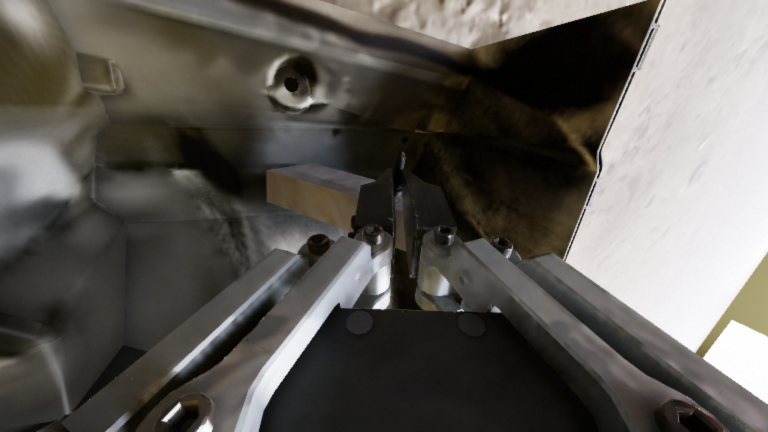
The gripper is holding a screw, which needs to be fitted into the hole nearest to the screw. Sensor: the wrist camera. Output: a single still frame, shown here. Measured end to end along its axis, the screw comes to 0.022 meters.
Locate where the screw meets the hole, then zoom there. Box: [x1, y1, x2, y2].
[320, 130, 430, 240]
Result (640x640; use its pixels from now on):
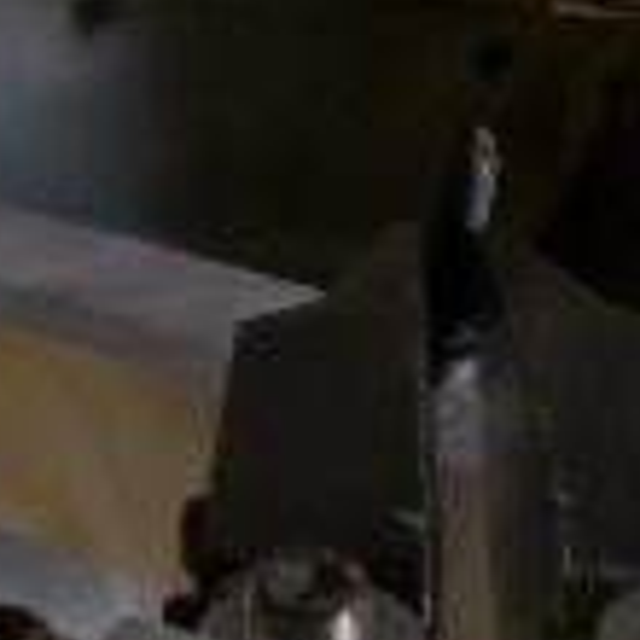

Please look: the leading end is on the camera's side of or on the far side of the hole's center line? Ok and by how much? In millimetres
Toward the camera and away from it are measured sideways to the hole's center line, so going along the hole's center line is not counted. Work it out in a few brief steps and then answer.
Leading end at (431, 370), hole at (403, 399)
Gap along the axis ≈ 5.1 mm
Pushed straight in, it lands at (422, 425)
Its miss has a component of 21.6 px towards the camera
Scale that way ≈ 3.44 px/mm
Offset = 21.6 / 3.44 = 6.3 mm
=> Camera's side, 6.3 mm

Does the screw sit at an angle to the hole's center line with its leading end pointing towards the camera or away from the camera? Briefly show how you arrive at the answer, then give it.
If it were straight, the screw would be seen about 74° from end-on
It's seen about 65° from end-on
Its rear end leans 74 - 65 = 9° towards the camera, so its leading end points away from the camera
=> Away
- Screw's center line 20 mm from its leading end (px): (472, 147)
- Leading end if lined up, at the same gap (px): (412, 347)
